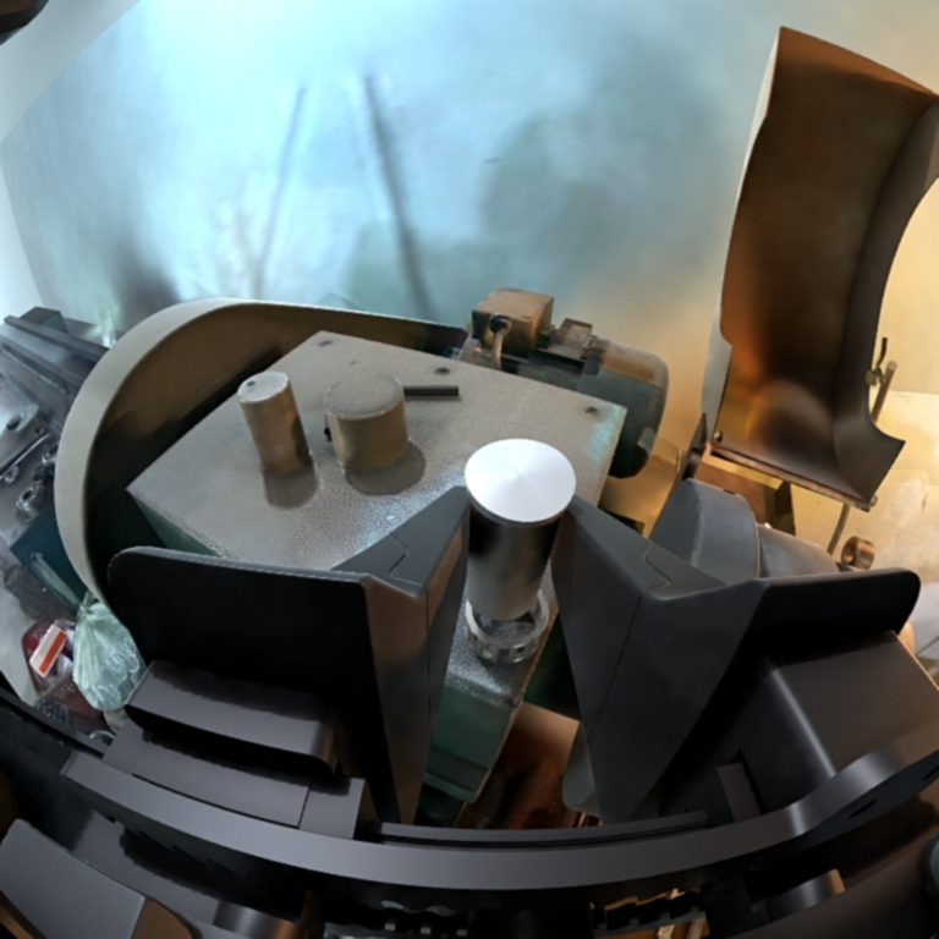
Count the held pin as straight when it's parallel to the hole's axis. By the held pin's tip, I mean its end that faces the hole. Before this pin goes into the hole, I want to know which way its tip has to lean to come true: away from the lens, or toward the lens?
Toward the lens
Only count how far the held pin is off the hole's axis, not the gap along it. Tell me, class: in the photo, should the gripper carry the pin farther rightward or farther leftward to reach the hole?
It should carry it farther rightward.
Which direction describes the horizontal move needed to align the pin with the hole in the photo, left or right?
Right
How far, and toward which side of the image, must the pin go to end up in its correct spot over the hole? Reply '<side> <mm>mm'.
right 3mm
